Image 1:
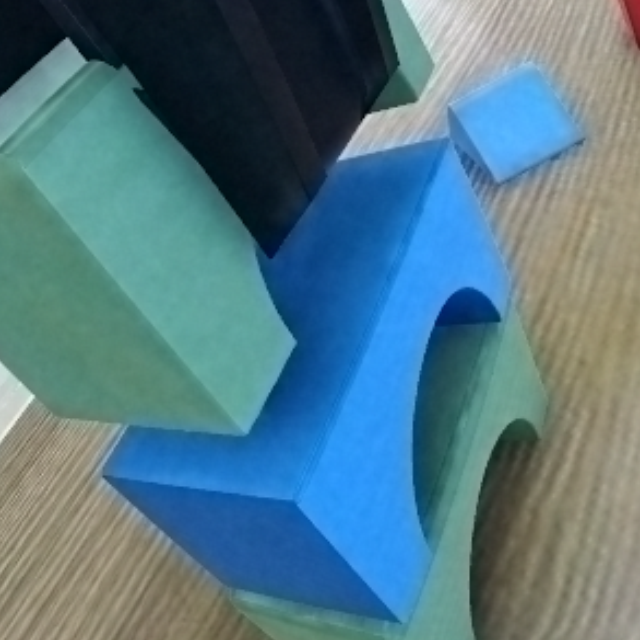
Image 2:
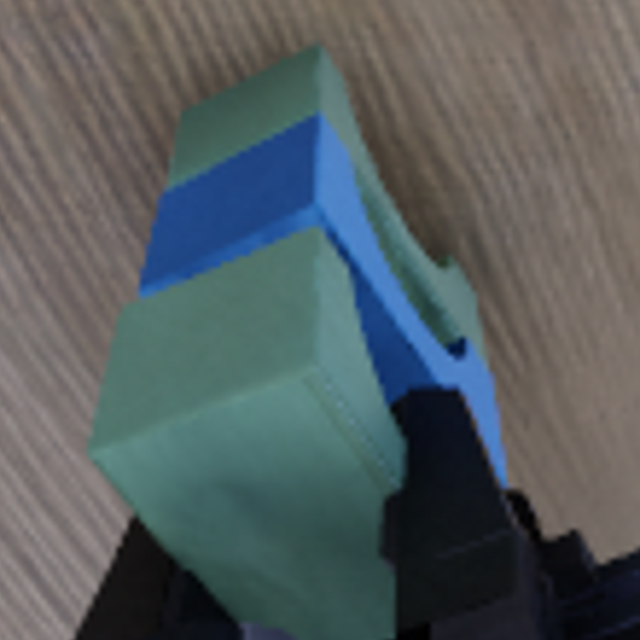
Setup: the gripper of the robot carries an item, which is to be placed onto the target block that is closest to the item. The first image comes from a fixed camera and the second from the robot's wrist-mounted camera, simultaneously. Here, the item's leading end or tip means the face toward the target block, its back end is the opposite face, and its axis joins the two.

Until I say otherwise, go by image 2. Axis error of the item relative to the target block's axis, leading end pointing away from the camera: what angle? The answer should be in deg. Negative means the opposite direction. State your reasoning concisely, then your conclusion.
If it were straight, the item would be seen about 39° from end-on
It's seen about 40° from end-on
Its back end leans 40 - 39 = 1° away from the camera, so its leading end points toward the camera
Final answer: -1

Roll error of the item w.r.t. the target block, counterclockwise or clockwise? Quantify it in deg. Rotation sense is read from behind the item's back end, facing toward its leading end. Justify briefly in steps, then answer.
Across its leading end, its midline runs from [233, 460] to [423, 386]
Matched to the target block, that would run from [235, 463] to [422, 383]
So it's rolled about 2° clockwise
Final answer: Clockwise, 2°

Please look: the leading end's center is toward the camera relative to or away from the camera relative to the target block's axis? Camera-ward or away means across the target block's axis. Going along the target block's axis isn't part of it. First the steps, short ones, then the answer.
Image 2: leading end at [326, 425], target block at [331, 399]
Image 1: leading end at [265, 222], target block at [289, 286]
Let g be the gap along the axis, d the offset away from image 2's camera, and s the offset to the right in image 2
s ≈ -0.6 mm
In image 2 it looks 3.6 mm out along the axis: 0.62 g + 0.79 d = 3.6
In image 1 it looks 7.9 mm out along the axis: 0.86 g - 0.13 d - 0.5 s = 7.9
Solving: g = 8.5 mm, d = -2.1 mm
Final answer: Toward

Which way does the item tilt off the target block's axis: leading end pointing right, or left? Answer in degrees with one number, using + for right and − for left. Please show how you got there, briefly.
Leading end at [326, 425]
30 mm back along its center line: [323, 581]
If it were straight, that would be at [323, 578]
The difference has a component of 0.1 px left
At about 8.31 px/mm, that's 0.1 / 8.31 = 0.0 mm
Its back end leans asin(0.0 / 30) = 0° that way
Final answer: 0

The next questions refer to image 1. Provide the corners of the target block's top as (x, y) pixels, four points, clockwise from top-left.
[284, 169], [451, 130], [296, 503], [93, 475]

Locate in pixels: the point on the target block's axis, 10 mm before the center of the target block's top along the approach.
[248, 225]

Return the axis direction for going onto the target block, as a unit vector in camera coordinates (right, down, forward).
[0.53, 0.67, 0.52]

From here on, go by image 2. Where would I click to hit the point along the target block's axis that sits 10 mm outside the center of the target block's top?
[330, 443]

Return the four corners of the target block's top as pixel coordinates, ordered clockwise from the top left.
[131, 292], [318, 201], [512, 490], [341, 559]

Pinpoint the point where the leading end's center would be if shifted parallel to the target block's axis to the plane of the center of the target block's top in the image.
[327, 388]

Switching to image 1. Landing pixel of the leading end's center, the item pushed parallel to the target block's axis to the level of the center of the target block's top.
[299, 274]

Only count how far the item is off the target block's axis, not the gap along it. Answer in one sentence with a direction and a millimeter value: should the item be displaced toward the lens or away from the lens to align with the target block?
It should be displaced 1.2 mm toward the lens.

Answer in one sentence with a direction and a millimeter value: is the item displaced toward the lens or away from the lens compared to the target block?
It is displaced 1.2 mm away from the lens.
